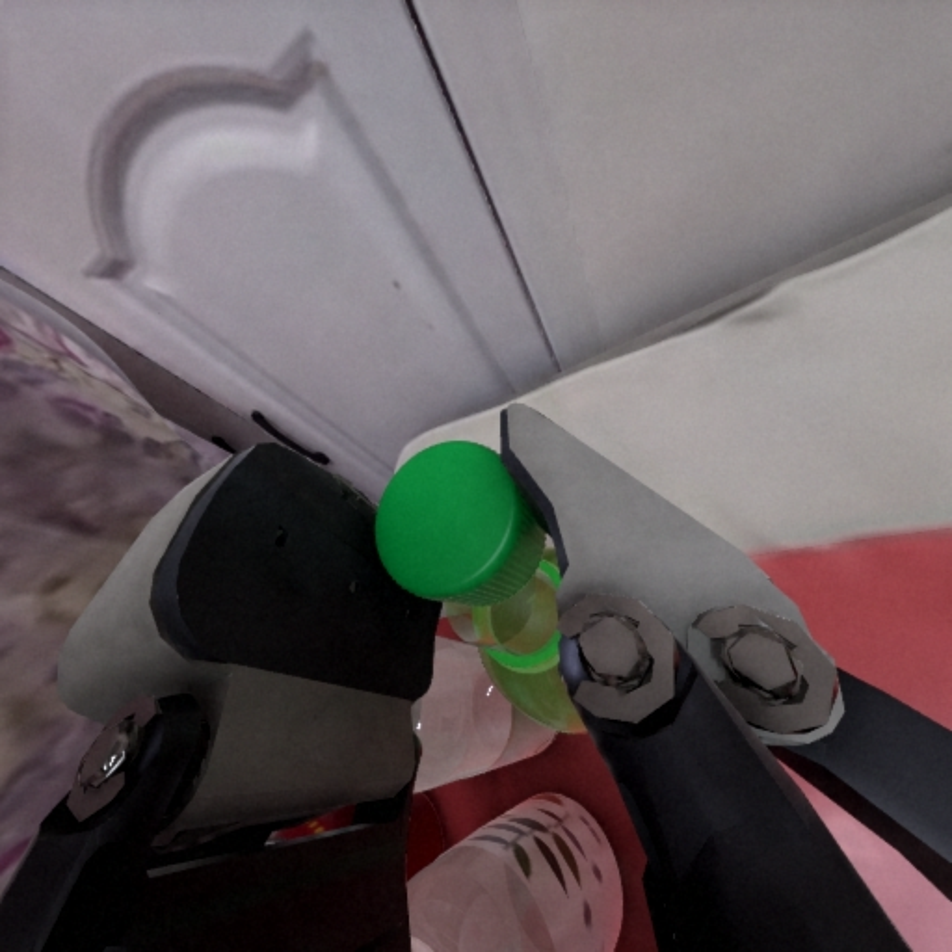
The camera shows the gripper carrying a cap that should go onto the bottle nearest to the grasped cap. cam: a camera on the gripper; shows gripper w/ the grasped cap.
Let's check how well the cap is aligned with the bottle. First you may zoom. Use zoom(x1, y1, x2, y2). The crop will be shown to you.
zoom(320, 420, 670, 770)
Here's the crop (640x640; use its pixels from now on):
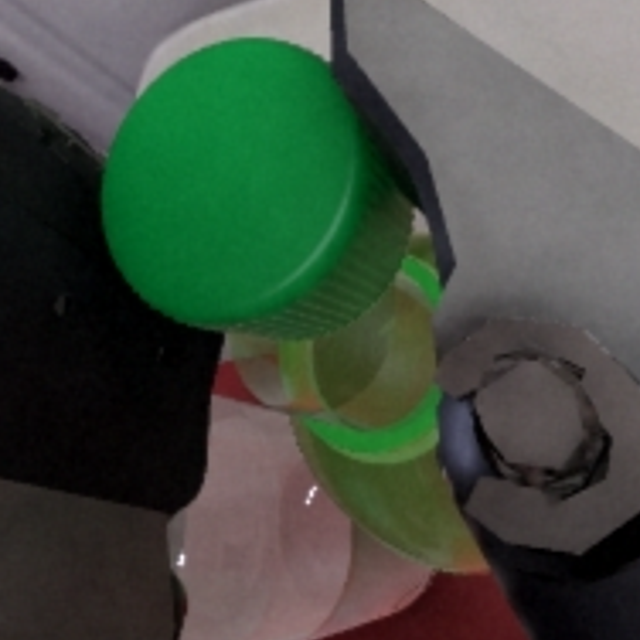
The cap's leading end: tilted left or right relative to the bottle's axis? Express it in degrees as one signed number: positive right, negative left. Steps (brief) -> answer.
Leading end at (293, 211)
20 mm back along its center line: (221, 166)
If it were straight, that would be at (205, 143)
The difference has a component of 16.5 px right
At about 8.41 px/mm, that's 16.5 / 8.41 = 2.0 mm
Its back end leans asin(2.0 / 20) = 6° that way, so its leading end points left
So: -6
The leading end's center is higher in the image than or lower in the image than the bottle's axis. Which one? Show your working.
Leading end at (293, 211), bottle at (361, 341)
Gap along the axis ≈ 30.4 mm
Pushed straight on, it lands at (379, 277)
Its miss has a component of 61.0 px toward the top of the picture
Scale that way ≈ 6.32 px/mm
Offset = 61.0 / 6.32 = 9.7 mm
So: Higher
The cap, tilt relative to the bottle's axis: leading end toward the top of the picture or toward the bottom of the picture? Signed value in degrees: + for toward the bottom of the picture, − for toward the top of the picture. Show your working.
Leading end at (293, 211)
20 mm back along its center line: (221, 166)
If it were straight, that would be at (205, 143)
The difference has a component of 26.2 px toward the bottom of the picture
At about 8.57 px/mm, that's 26.2 / 8.57 = 3.1 mm
Its back end leans asin(3.1 / 20) = 9° that way, so its leading end points toward the top of the picture
So: -9
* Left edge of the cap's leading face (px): (186, 230)
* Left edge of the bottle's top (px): (275, 351)
